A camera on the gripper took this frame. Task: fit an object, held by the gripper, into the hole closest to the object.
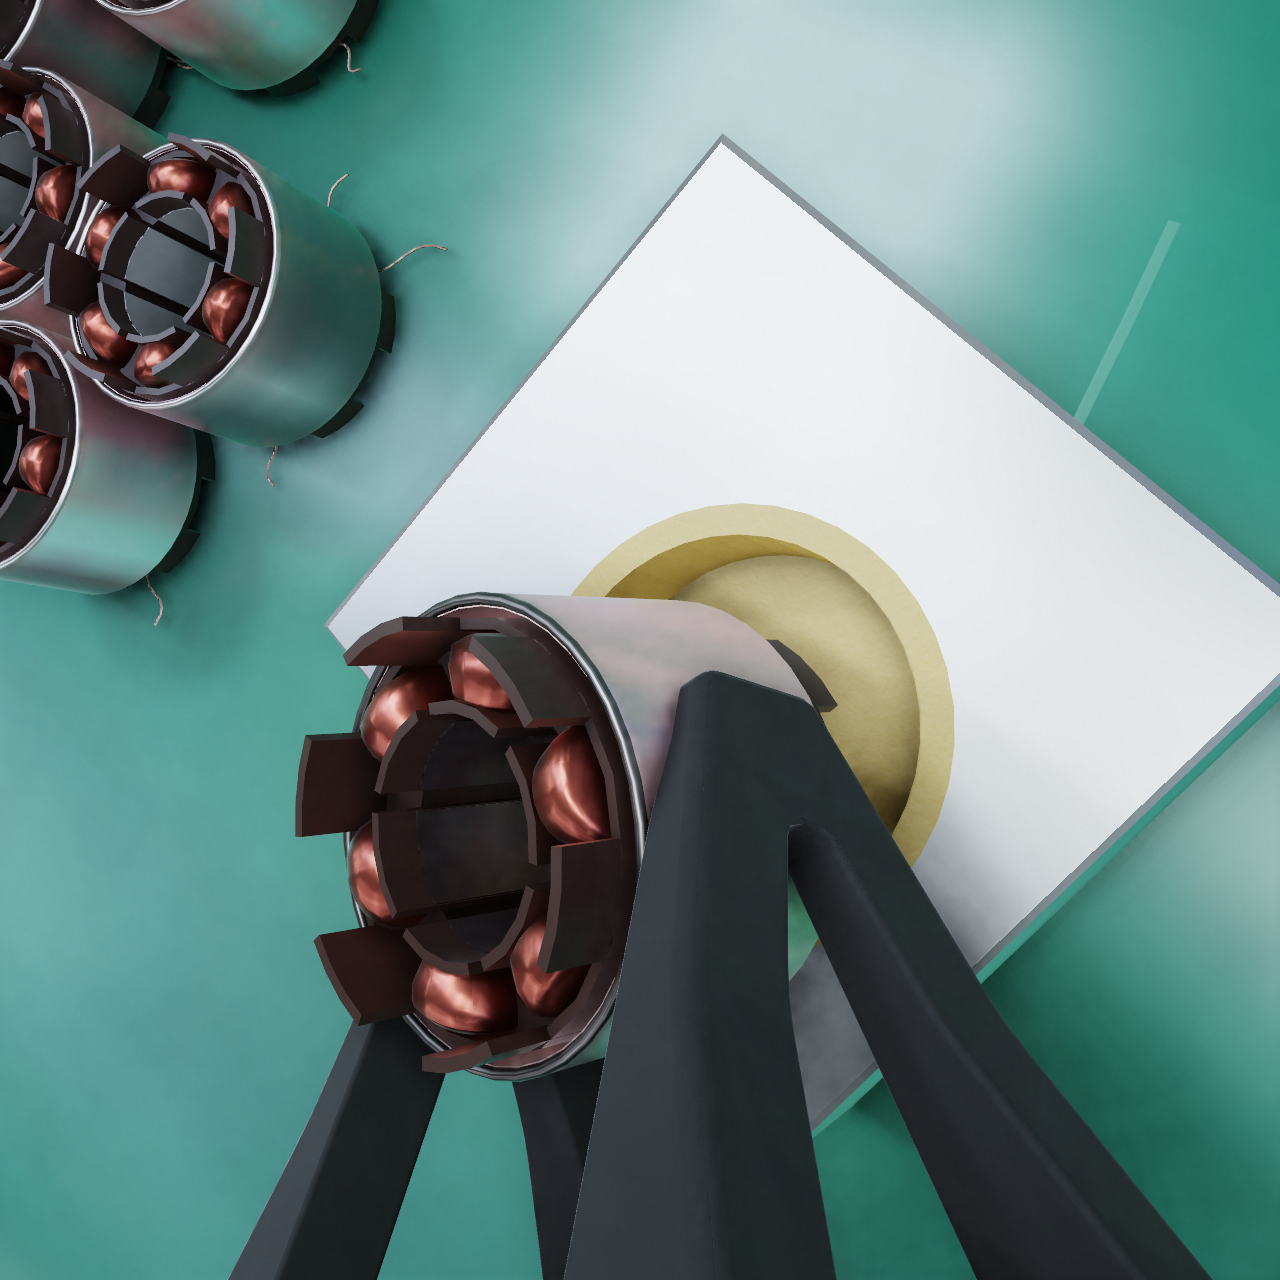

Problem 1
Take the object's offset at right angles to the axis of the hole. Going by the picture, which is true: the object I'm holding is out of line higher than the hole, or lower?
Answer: lower

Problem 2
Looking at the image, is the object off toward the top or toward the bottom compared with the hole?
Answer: It's off toward the bottom of the image.

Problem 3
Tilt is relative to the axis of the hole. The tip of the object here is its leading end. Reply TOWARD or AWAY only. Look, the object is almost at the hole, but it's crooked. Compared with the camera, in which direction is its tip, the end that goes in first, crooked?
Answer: TOWARD

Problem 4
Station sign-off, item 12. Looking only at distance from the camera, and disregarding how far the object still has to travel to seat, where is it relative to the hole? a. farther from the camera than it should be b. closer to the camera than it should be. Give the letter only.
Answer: b

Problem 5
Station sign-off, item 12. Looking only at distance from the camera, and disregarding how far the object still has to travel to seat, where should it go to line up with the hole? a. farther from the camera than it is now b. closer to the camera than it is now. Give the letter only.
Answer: a

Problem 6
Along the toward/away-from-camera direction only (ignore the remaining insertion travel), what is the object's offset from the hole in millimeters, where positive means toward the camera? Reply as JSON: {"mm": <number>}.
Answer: {"mm": 5.0}

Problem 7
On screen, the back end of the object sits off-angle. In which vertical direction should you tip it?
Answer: Up

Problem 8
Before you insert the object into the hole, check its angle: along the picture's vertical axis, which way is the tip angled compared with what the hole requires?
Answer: Up

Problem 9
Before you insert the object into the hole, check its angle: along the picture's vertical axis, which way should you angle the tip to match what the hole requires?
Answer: Down
